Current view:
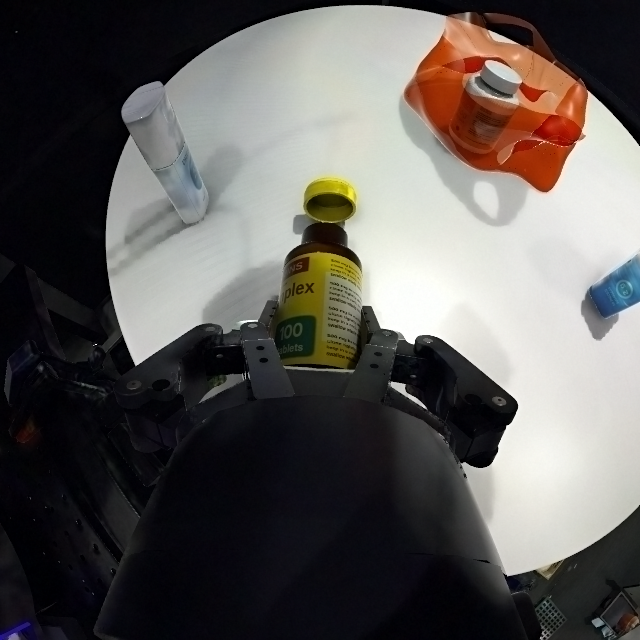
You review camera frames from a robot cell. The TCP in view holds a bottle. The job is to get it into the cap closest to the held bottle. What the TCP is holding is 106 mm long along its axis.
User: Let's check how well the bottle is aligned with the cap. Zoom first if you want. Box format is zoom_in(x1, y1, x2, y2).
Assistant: zoom_in(200, 70, 490, 360)
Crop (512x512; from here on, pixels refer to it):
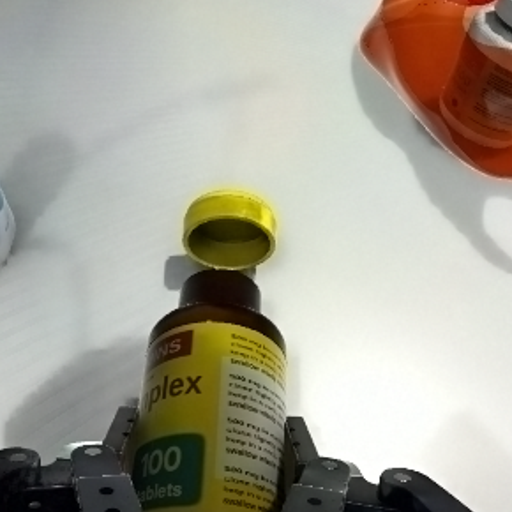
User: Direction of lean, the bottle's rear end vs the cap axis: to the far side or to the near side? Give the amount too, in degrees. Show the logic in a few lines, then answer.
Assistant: If it were straight, the bottle would be seen about 59° from end-on
It's seen about 48° from end-on
Its rear end leans 59 - 48 = 11° to the near side, so its leading end points to the far side
So: near side, 11 degrees
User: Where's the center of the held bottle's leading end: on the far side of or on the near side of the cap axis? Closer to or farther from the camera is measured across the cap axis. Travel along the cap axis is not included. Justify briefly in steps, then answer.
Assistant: Leading end at [220, 296], cap at [228, 244]
Gap along the axis ≈ 32.5 mm
Pushed straight in, it lands at [224, 230]
Its miss has a component of 13.6 px to the near side
Scale that way ≈ 1.41 px/mm
Offset = 13.6 / 1.41 = 9.6 mm
So: near side
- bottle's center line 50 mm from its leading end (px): [212, 408]
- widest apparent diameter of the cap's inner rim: 83 px
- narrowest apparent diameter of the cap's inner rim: 48 px
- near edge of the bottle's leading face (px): [221, 268]
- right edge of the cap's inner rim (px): [270, 246]
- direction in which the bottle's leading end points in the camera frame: [0.06, -0.89, 0.46]
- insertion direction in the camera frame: [0.06, -0.96, 0.28]
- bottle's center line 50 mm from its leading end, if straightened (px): [212, 420]
